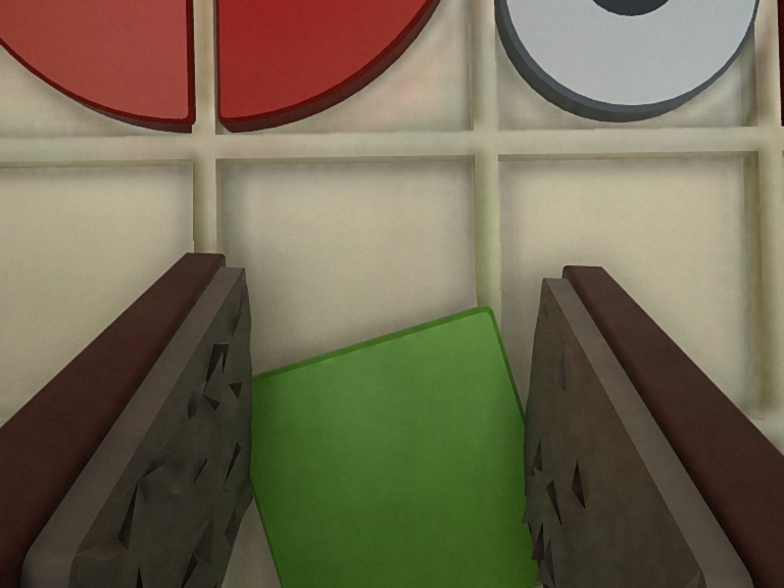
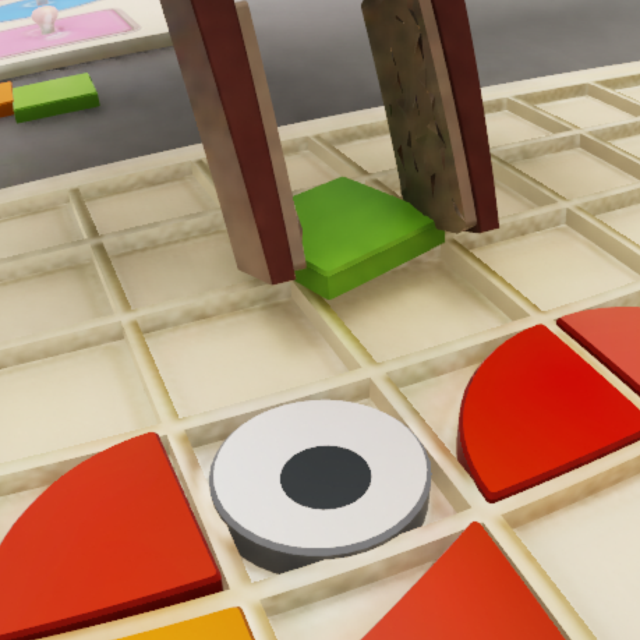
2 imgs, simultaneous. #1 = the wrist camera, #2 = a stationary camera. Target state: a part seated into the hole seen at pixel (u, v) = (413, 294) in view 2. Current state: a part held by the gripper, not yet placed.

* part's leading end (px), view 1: (396, 471)
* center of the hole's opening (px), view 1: (346, 289)
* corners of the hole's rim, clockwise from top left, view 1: (214, 157), (475, 153), (480, 423), (217, 426)
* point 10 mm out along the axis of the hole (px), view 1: (338, 285)
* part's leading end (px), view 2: (337, 243)
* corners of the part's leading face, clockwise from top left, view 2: (231, 244), (344, 197), (446, 241), (329, 300)
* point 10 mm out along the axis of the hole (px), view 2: (414, 236)
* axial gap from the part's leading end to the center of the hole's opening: 1.7 mm
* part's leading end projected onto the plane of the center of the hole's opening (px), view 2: (338, 251)
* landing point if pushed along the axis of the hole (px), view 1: (396, 467)
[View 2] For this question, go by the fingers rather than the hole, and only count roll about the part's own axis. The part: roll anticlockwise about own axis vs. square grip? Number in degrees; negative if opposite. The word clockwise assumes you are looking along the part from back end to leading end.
19
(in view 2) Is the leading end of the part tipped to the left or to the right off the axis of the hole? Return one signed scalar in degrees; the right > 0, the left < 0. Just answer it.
1
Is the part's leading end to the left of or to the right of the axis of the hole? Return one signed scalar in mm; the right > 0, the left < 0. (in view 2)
-12.2
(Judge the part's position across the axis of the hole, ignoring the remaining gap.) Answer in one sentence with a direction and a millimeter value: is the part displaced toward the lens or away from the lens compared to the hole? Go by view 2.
It is displaced 13.8 mm away from the lens.
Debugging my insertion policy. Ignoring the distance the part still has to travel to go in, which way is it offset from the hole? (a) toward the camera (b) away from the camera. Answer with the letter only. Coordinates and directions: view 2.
b
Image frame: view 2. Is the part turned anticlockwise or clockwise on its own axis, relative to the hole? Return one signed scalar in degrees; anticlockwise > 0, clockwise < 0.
16
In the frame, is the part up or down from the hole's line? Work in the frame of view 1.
It's down from the line in the frame.
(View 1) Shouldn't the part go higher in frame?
Yes
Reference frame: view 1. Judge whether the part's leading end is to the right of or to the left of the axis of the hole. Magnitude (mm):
right, 5.0 mm
